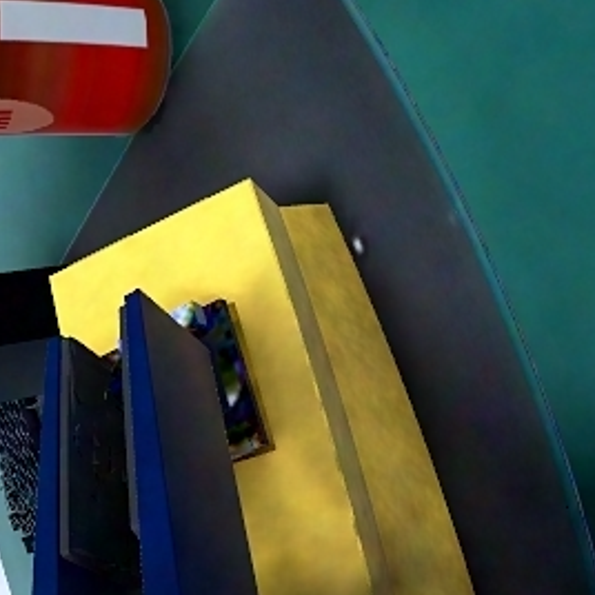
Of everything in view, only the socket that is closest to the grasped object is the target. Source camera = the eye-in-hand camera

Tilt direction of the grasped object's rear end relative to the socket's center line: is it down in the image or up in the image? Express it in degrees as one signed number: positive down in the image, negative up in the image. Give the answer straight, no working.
-1
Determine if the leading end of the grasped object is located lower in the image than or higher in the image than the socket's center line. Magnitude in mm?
Lower, 0.4 mm
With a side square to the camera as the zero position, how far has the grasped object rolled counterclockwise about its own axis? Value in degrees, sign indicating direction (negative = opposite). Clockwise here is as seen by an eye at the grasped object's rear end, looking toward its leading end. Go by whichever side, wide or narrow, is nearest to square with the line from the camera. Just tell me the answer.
31
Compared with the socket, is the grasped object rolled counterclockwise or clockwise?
Counterclockwise
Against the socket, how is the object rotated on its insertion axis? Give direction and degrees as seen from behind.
Anticlockwise 2°
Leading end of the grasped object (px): (182, 398)
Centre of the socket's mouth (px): (187, 397)
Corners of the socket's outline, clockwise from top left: (108, 351), (233, 299), (276, 450), (141, 491)
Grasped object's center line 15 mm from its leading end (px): (149, 391)
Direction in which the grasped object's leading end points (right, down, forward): [0.55, 0.17, 0.82]
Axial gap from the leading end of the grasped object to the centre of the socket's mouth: 1.7 mm
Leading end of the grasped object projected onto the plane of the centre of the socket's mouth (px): (185, 399)
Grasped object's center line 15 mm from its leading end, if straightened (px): (152, 393)
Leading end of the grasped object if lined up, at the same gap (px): (183, 397)
